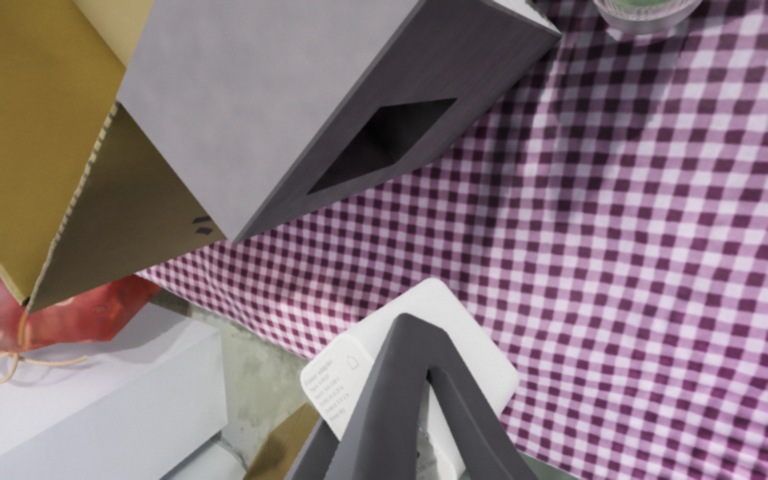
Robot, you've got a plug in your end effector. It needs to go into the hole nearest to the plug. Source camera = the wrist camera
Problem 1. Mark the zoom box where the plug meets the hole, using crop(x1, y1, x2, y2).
crop(50, 10, 520, 480)
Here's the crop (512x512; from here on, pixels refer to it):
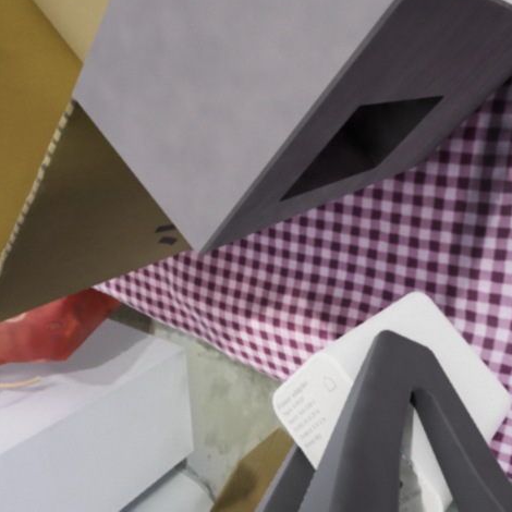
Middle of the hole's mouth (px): (370, 143)
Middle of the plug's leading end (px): (349, 337)
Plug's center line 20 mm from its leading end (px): (399, 401)
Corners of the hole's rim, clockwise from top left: (359, 105), (445, 95), (376, 167), (277, 202)
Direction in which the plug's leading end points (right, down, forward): [-0.62, -0.76, 0.20]

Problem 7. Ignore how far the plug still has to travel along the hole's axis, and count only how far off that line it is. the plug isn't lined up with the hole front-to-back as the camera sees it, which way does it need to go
forward, toward the camera

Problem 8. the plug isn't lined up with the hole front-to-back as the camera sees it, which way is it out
back, away from the camera

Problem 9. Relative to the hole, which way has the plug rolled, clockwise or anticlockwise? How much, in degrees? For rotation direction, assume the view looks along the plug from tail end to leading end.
1.2 deg anticlockwise

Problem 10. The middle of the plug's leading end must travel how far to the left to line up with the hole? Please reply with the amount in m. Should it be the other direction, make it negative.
-0.0332

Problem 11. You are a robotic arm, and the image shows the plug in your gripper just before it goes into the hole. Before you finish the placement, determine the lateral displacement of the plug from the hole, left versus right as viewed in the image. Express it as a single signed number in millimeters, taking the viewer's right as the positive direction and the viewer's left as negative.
-33.2 mm

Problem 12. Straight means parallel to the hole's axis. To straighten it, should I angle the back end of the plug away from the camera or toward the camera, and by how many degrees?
Away from the camera, 6.8 degrees

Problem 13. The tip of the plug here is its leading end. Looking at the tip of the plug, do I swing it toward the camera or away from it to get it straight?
Toward
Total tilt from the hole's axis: 6.8 deg
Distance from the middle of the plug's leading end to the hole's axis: 0.0370 m
